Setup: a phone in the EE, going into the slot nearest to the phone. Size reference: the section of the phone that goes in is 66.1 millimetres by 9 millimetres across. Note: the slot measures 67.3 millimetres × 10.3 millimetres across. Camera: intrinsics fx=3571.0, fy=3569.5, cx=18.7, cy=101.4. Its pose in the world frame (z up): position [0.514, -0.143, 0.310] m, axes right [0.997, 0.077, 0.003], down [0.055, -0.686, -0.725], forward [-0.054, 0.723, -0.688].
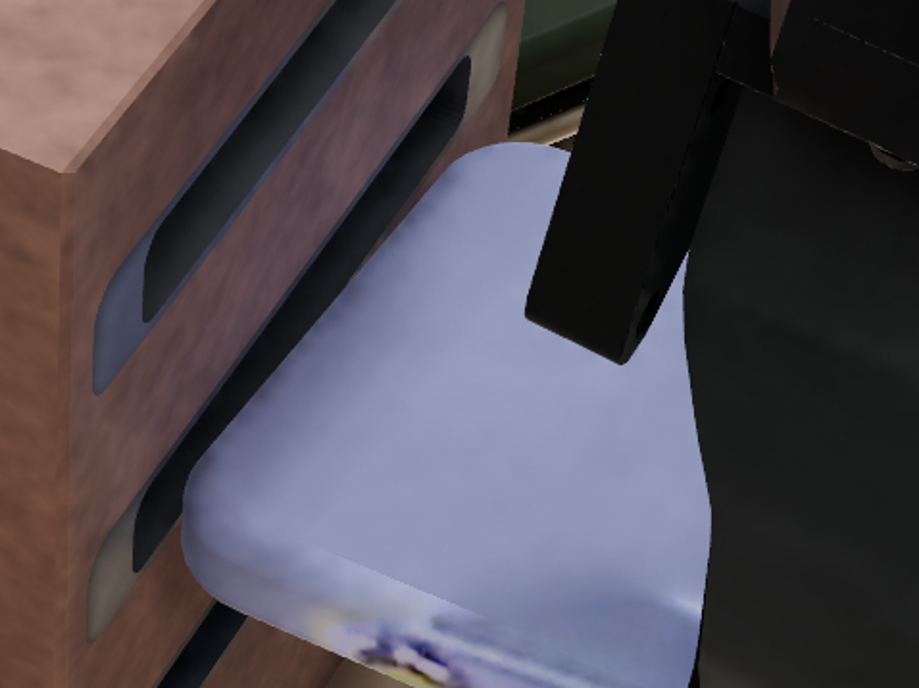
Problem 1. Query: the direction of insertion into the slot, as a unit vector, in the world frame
[-0.90, 0.44, 0.00]

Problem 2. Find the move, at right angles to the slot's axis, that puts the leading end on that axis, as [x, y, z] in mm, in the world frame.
[0.5, 1.0, 2.3]

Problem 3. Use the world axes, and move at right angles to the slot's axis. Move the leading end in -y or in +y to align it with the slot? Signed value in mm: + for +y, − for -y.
1

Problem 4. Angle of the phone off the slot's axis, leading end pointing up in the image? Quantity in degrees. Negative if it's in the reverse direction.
-1

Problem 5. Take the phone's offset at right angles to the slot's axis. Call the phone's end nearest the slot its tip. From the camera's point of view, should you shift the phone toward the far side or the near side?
The near side

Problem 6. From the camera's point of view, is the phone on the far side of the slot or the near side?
The far side

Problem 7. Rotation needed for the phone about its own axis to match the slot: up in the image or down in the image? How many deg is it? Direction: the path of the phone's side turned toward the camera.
Down, 6°

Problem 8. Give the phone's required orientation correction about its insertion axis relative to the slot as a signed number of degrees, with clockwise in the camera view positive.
-6°

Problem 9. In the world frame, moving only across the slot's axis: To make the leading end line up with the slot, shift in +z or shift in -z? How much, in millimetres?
+z, 2 mm

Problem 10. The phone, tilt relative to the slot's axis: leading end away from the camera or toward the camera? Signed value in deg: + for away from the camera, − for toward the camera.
3

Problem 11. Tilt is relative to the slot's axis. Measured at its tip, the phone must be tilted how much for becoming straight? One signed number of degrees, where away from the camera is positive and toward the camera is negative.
-3°

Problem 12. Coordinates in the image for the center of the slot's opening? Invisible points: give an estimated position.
(312, 298)

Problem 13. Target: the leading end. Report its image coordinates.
(323, 330)

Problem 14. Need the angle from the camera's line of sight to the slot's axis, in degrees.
74°

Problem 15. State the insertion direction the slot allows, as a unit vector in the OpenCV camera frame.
[-0.86, -0.35, 0.37]

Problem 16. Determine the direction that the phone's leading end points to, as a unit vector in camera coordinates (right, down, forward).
[-0.85, -0.32, 0.41]

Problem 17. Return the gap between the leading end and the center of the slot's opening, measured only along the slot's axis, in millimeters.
2 mm

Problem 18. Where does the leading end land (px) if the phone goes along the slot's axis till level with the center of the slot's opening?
(305, 323)

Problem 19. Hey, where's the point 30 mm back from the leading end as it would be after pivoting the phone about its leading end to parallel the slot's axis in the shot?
(626, 457)

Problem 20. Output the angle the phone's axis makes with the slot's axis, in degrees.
3°

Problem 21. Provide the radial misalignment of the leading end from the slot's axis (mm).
3 mm
